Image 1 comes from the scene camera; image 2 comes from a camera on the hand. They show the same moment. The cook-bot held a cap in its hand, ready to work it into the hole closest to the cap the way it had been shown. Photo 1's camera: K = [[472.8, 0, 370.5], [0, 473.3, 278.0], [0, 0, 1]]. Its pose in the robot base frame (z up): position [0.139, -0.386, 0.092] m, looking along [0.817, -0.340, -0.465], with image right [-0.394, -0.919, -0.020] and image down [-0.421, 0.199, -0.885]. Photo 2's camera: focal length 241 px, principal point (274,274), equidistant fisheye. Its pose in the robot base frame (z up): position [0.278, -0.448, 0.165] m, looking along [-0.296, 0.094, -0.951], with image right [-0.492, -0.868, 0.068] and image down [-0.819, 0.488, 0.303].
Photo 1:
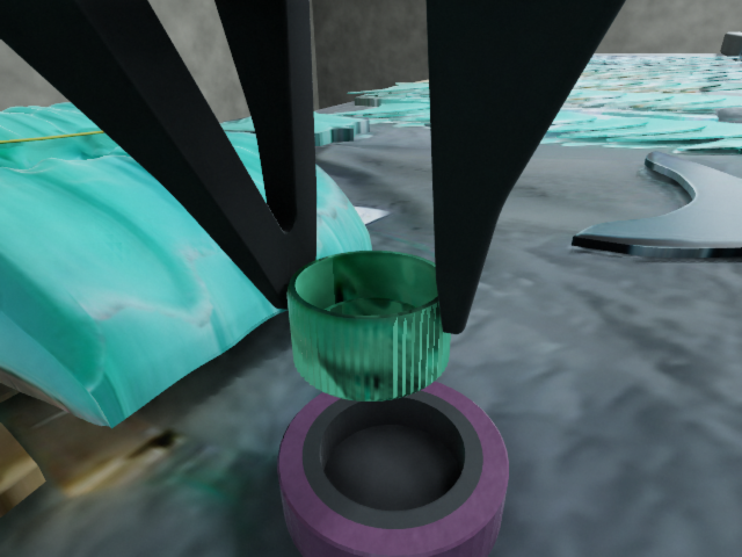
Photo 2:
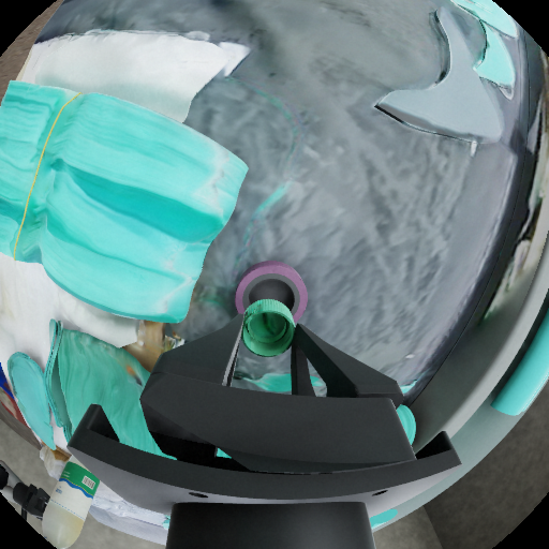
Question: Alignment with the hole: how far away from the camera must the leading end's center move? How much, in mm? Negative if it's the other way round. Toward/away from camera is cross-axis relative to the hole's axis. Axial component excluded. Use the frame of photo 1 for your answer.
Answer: 1.6

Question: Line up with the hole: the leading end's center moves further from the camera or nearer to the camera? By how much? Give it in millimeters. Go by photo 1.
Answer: Further, 1.6 mm

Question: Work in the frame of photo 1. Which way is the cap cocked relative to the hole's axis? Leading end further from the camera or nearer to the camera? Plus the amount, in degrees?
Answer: Nearer, 3.1 degrees

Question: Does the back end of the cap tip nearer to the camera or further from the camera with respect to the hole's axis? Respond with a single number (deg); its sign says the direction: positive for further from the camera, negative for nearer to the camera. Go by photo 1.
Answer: 3.1
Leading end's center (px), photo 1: (371,354)
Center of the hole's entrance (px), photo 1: (391,445)
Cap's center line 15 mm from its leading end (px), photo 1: (370,288)
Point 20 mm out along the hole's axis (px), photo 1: (392,379)
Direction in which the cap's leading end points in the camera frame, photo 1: [0.02, 0.91, 0.42]
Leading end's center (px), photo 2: (267,321)
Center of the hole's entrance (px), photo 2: (271,300)
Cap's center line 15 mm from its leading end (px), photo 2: (268,333)
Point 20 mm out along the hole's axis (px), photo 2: (273,313)
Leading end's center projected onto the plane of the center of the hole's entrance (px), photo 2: (265,303)
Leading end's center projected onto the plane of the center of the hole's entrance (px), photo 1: (373,451)

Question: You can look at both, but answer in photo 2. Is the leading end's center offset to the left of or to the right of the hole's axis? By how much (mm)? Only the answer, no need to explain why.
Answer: Left, 4.3 mm

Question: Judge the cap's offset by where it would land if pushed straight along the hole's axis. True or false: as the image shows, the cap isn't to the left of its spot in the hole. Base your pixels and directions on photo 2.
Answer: False
